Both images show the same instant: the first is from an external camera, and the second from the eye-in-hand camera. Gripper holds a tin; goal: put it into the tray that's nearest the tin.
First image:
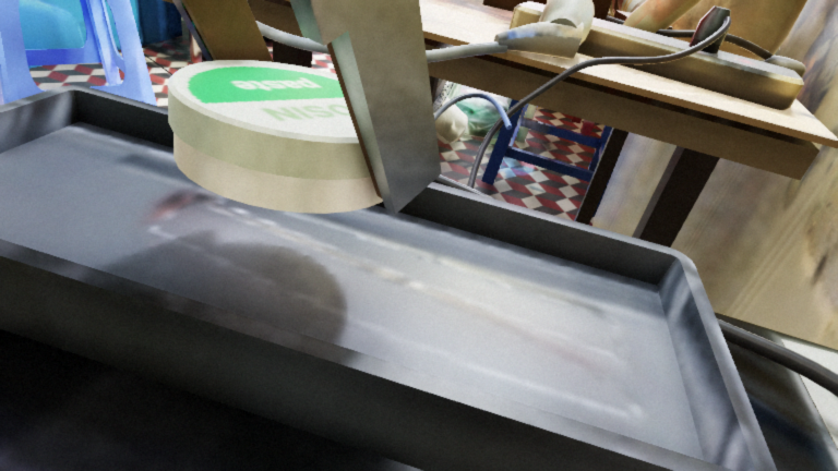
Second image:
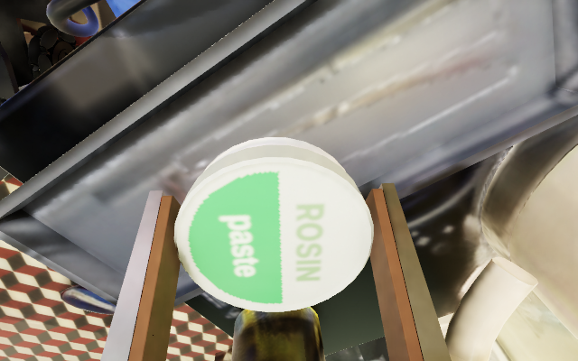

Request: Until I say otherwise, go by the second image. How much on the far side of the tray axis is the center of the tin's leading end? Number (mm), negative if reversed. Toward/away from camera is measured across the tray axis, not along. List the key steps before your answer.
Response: The second image: leading end at (275, 213), tray at (273, 164)
The first image: leading end at (293, 160), tray at (310, 224)
Let g be the gap along the axis, d the offset away from the second image's camera, and s the offset to the right in the second image
s ≈ 0.0 mm
In the second image it looks 17.8 mm out along the axis: 0.5 g + 0.87 d = 17.8
In the first image it looks 16.9 mm out along the axis: 0.83 g - 0.34 d - 0.44 s = 16.9
Solving: g = 23.3 mm, d = 7.1 mm
Answer: 7.1

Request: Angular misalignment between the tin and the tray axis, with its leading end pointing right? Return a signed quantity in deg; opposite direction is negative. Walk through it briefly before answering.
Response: Leading end at (275, 213)
10 mm back along its center line: (275, 231)
If it were straight, that would be at (276, 233)
The difference has a component of 0.7 px left
At about 3.04 px/mm, that's 0.7 / 3.04 = 0.2 mm
Its back end leans asin(0.2 / 10) = 1° that way, so its leading end points right
Answer: 1

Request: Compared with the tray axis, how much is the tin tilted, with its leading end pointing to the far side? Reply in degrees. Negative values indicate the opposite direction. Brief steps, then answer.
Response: If it were straight, the tin would be seen about 40° from end-on
It's seen about 35° from end-on
Its back end leans 40 - 35 = 5° to the near side, so its leading end points to the far side
Answer: 5
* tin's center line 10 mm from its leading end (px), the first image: (297, 125)
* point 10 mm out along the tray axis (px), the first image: (312, 196)
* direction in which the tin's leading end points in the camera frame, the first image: [-0.21, 0.85, 0.48]
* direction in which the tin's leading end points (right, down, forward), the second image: [-0.04, -0.48, 0.88]
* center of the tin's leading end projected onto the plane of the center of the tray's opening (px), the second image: (274, 179)
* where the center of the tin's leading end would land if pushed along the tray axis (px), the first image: (290, 231)

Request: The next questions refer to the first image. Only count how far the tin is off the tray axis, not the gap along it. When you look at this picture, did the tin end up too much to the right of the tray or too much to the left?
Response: left
